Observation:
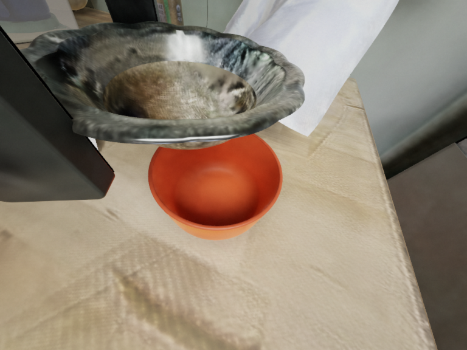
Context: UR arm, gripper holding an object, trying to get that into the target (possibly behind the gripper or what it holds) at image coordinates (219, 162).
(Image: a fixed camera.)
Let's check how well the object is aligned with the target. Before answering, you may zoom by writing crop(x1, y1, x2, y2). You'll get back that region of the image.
crop(60, 0, 350, 290)
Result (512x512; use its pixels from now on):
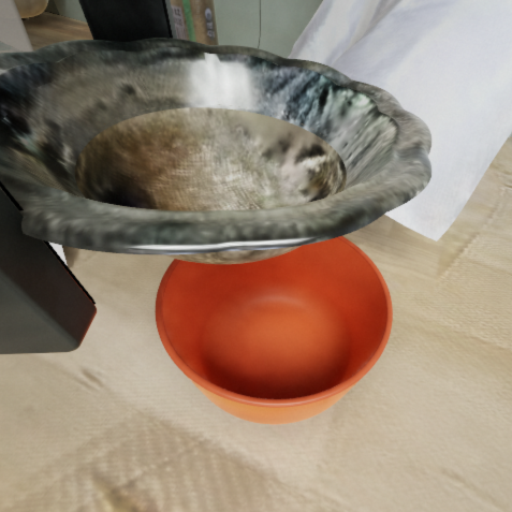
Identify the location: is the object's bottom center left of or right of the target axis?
left
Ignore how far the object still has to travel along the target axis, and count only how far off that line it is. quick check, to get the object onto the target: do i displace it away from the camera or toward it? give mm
toward the camera, 13.9 mm
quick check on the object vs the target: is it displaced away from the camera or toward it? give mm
away from the camera, 13.9 mm
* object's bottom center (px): (233,216)
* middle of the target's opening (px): (280,287)
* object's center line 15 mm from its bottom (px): (226,163)
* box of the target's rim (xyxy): [162, 219, 387, 399]
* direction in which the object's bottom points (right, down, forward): [-0.12, 0.58, 0.81]
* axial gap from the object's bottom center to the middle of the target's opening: 16.5 mm
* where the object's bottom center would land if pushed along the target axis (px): (239,258)
